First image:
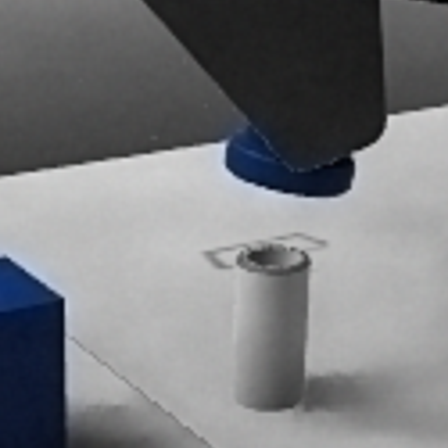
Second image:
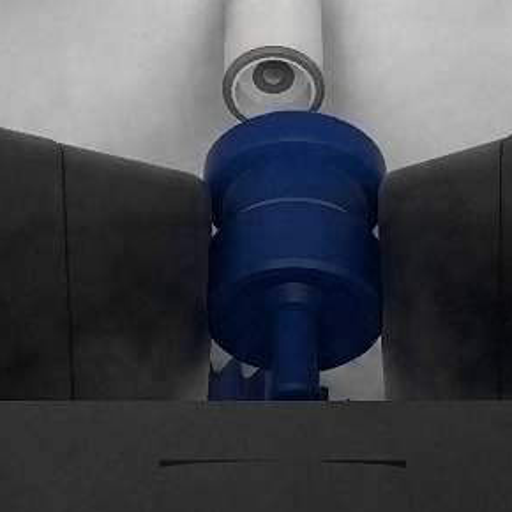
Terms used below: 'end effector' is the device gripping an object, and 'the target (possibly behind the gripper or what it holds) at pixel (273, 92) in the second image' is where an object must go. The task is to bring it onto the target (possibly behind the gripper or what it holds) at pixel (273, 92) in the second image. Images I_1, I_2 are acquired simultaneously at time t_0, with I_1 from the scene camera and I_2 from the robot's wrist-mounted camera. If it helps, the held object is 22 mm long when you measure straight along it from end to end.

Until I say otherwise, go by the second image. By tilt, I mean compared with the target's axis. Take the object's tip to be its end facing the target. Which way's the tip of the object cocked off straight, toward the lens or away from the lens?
Toward
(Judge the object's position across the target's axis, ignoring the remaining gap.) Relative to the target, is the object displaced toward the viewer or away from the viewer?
Away from the viewer
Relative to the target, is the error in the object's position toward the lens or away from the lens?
Away from the lens
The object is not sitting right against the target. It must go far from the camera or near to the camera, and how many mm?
Near to the camera, by 1.6 mm.
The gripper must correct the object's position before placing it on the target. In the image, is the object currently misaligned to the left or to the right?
To the right
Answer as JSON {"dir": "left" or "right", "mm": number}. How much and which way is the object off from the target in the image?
{"dir": "right", "mm": 1.7}
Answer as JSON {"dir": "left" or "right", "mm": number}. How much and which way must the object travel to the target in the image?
{"dir": "left", "mm": 1.7}
